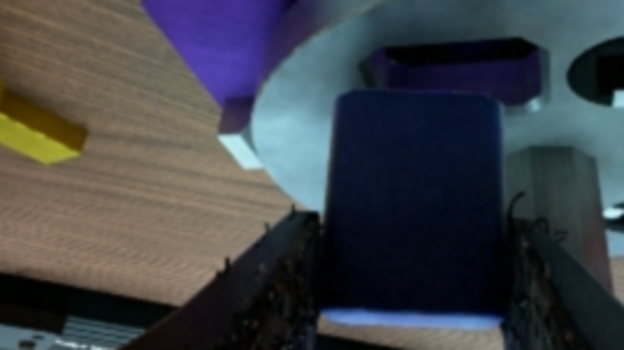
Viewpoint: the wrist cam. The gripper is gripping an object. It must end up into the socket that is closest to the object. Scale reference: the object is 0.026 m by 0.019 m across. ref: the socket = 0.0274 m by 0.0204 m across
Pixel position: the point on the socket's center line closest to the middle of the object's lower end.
(456, 103)

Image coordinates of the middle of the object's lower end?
(417, 111)

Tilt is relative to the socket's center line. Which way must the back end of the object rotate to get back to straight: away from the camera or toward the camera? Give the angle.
Toward the camera, 9°

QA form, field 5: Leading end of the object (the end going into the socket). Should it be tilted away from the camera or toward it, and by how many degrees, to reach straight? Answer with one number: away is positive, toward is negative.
9°

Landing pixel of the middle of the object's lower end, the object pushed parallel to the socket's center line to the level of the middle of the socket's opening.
(418, 91)

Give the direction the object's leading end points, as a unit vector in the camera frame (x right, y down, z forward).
[0.04, -0.90, 0.43]

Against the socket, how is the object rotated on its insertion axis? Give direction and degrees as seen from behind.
Clockwise 11°

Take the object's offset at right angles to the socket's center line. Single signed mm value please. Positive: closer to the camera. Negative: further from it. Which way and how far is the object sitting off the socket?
-3

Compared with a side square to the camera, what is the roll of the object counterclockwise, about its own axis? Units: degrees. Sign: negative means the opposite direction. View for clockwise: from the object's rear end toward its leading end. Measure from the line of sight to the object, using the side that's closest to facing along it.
0

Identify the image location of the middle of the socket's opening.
(456, 83)

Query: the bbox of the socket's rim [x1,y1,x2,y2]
[361, 39, 547, 119]
